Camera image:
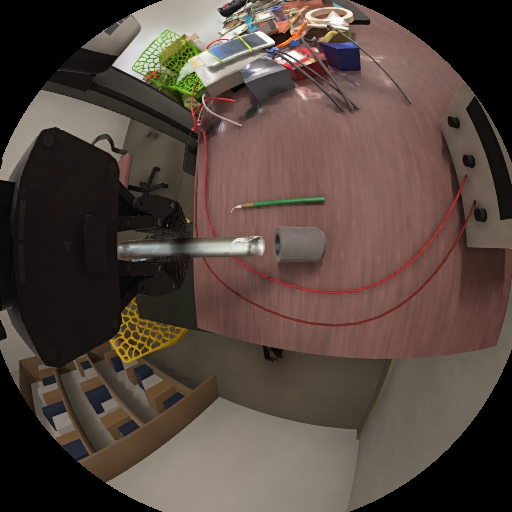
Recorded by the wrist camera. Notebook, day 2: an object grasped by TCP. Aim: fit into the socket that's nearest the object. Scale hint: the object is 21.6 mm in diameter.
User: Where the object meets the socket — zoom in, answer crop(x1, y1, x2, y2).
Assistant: crop(180, 180, 300, 300)
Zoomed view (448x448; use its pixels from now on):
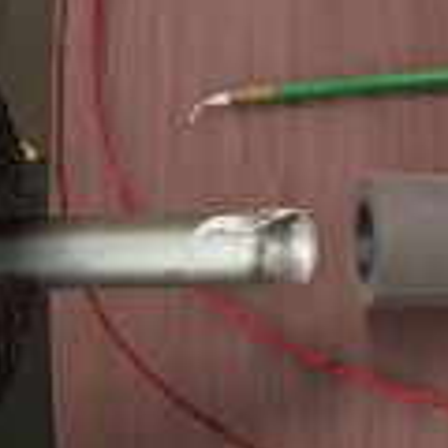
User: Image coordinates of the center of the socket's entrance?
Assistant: (363, 240)
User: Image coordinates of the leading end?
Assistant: (311, 247)
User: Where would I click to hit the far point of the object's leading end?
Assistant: (305, 247)
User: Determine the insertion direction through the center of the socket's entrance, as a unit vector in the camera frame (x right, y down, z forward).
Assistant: [0.99, -0.02, 0.12]
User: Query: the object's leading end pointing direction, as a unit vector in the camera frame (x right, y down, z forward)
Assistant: [0.99, -0.02, 0.14]
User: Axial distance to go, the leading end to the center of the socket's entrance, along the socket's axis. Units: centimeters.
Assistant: 1.81 cm
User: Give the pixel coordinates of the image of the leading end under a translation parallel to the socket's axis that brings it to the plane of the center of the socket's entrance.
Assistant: (372, 247)
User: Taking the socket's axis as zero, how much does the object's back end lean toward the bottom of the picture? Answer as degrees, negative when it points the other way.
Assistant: 0
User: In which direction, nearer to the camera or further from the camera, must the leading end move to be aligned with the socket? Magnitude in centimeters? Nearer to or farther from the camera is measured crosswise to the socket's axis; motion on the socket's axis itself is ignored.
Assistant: Hard to tell from this view: probably between 0.30 cm further and 2.40 cm further. A closer look or another angle would help.
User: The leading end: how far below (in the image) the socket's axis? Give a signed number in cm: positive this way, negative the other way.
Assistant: 0.20
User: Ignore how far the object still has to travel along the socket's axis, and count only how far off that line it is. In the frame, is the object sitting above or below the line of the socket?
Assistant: Below
